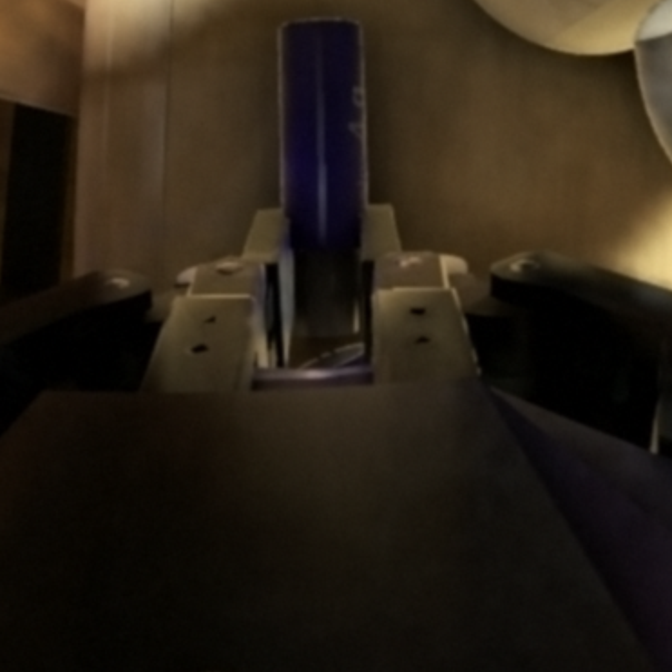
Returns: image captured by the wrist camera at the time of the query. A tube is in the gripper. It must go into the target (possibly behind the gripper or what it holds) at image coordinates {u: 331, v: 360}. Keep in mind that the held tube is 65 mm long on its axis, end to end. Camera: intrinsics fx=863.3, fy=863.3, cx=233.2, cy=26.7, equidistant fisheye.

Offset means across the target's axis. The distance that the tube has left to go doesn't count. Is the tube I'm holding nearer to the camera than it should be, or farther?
It's nearer than it should be.
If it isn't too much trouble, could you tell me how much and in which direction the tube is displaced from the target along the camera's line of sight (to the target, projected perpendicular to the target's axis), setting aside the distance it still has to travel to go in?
6 mm toward the camera
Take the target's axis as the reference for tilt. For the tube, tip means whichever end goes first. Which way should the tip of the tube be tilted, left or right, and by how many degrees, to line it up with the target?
Right, 21 degrees
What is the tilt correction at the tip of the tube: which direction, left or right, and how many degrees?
Right, 21°
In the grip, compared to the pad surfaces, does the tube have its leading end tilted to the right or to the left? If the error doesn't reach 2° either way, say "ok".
ok
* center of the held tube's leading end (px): (326, 331)
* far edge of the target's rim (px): (329, 354)
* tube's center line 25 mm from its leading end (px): (325, 214)
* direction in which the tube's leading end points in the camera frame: [0.01, 0.98, -0.19]
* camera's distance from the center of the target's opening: 19.1 cm
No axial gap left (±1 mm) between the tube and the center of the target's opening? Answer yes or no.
no
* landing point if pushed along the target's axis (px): (338, 362)
